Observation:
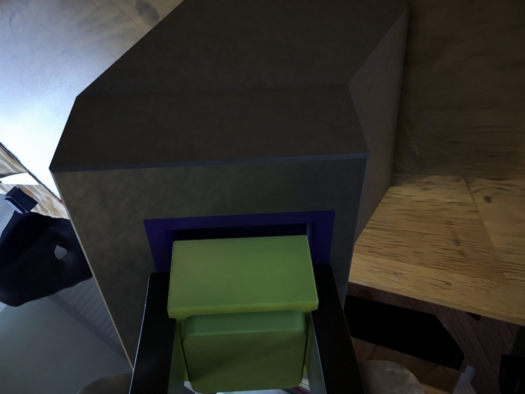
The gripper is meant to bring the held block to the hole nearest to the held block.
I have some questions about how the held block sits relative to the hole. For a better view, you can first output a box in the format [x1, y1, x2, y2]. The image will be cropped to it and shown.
[90, 124, 360, 394]
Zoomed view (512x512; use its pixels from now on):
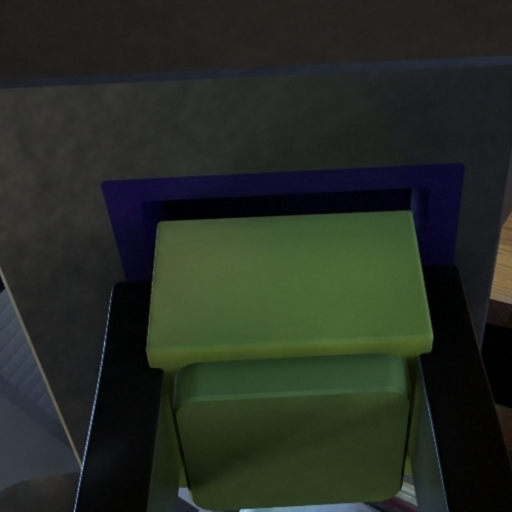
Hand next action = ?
It's lined up and straight, so slide it straight in.
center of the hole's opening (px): (291, 283)
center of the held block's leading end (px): (288, 293)
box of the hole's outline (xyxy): [138, 186, 430, 363]
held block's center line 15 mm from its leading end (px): (292, 389)
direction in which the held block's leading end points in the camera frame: [-0.06, -0.68, 0.73]
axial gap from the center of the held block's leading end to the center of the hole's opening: 1.6 mm
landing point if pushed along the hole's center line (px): (288, 283)
